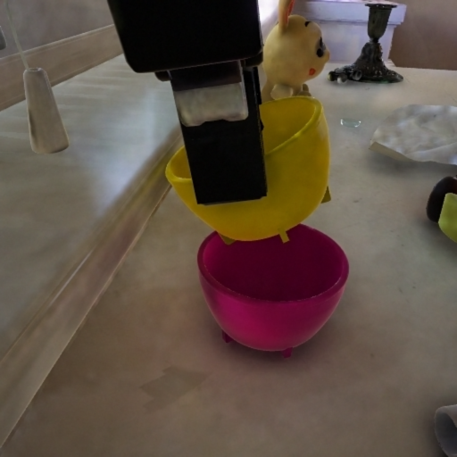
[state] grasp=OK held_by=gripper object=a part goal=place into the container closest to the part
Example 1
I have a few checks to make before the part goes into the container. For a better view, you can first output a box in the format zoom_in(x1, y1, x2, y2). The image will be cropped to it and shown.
zoom_in(180, 140, 430, 390)
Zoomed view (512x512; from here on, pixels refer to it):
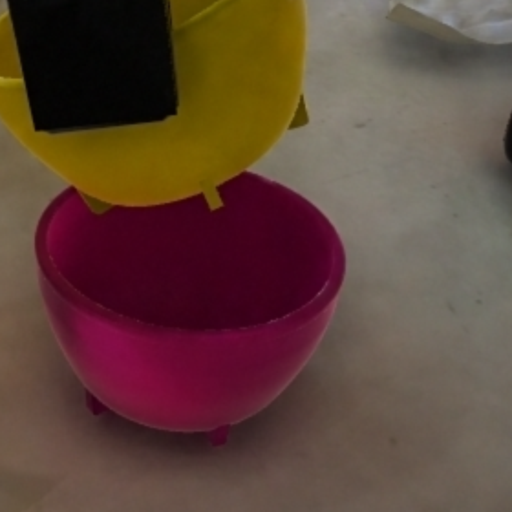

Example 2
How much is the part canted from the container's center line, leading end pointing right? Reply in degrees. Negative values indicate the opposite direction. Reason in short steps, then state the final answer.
Leading end at [193, 152]
10 mm back along its center line: [174, 108]
If it were straight, that would be at [198, 104]
The difference has a component of 23.5 px left
At about 5.49 px/mm, that's 23.5 / 5.49 = 4.3 mm
Its top leans asin(4.3 / 10) = 25° that way, so its leading end points right
Answer: 25

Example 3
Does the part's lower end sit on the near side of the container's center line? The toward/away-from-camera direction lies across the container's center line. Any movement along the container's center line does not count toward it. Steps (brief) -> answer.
Leading end at [193, 152], container at [189, 235]
Gap along the axis ≈ 14.9 mm
Pushed straight in, it lands at [187, 217]
Its miss has a component of 17.5 px to the far side
Scale that way ≈ 2.88 px/mm
Offset = 17.5 / 2.88 = 6.1 mm
Answer: No

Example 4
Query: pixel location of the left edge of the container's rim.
[48, 221]

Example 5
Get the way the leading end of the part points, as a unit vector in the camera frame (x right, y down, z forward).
[0.41, 0.79, 0.46]

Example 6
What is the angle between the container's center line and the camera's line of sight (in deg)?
56

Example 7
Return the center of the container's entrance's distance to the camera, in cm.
17.3 cm

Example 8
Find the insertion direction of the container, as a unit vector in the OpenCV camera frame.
[-0.03, 0.85, 0.52]
